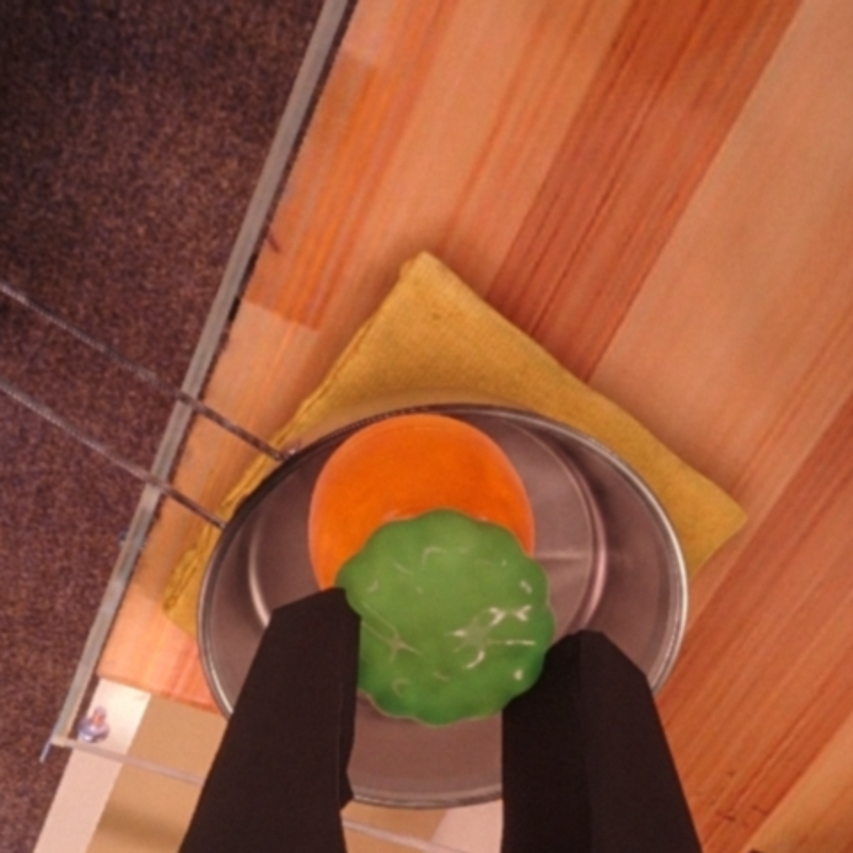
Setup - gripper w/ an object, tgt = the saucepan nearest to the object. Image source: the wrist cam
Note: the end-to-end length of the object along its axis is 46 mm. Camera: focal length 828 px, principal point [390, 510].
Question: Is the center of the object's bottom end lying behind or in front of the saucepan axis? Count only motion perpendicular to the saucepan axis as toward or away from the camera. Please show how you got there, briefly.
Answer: Leading end at [417, 516], saucepan at [445, 633]
Gap along the axis ≈ 7.9 mm
Pushed straight in, it lands at [412, 498]
Its miss has a component of 139.0 px toward the viewer
Scale that way ≈ 4.55 px/mm
Offset = 139.0 / 4.55 = 30.5 mm
So: in front
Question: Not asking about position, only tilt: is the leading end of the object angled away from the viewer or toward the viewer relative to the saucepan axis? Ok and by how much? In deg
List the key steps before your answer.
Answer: Leading end at [417, 516]
30 mm back along its center line: [434, 596]
If it were straight, that would be at [438, 604]
The difference has a component of 8.6 px toward the viewer
At about 6.02 px/mm, that's 8.6 / 6.02 = 1.4 mm
Its back end leans asin(1.4 / 30) = 3° that way, so its leading end points away from the viewer
So: away, 3°
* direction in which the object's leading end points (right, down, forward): [-0.05, -0.37, 0.93]
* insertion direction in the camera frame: [-0.07, -0.41, 0.91]
